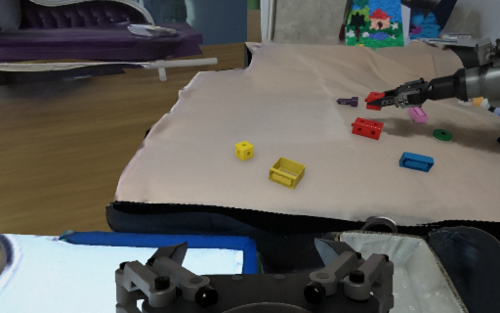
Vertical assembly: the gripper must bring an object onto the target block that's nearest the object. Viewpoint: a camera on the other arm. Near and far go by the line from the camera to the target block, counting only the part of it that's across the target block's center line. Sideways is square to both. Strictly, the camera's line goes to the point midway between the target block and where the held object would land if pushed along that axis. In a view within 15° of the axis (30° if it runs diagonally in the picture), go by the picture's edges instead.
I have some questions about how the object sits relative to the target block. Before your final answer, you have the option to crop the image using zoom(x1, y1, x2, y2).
zoom(320, 50, 420, 150)
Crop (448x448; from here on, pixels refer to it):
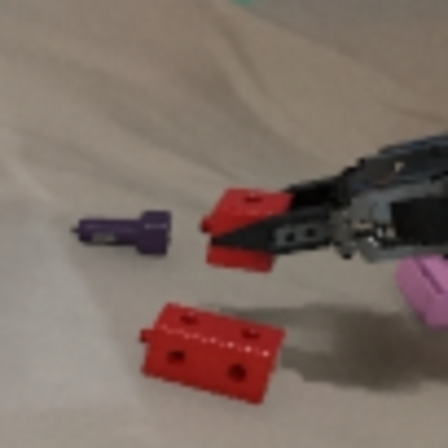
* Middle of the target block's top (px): [219, 326]
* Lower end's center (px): [243, 258]
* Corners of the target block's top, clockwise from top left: [167, 300], [286, 329], [274, 353], [152, 323]
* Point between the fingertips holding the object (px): [220, 231]
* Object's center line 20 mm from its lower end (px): [249, 225]
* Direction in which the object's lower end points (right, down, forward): [0.08, 0.84, 0.53]
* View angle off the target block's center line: 64°
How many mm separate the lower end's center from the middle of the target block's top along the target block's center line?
Hard to tell at this size: probably 0 to 72 mm. A closer look would settle it.
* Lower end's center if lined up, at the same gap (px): [238, 257]
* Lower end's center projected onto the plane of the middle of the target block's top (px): [224, 327]
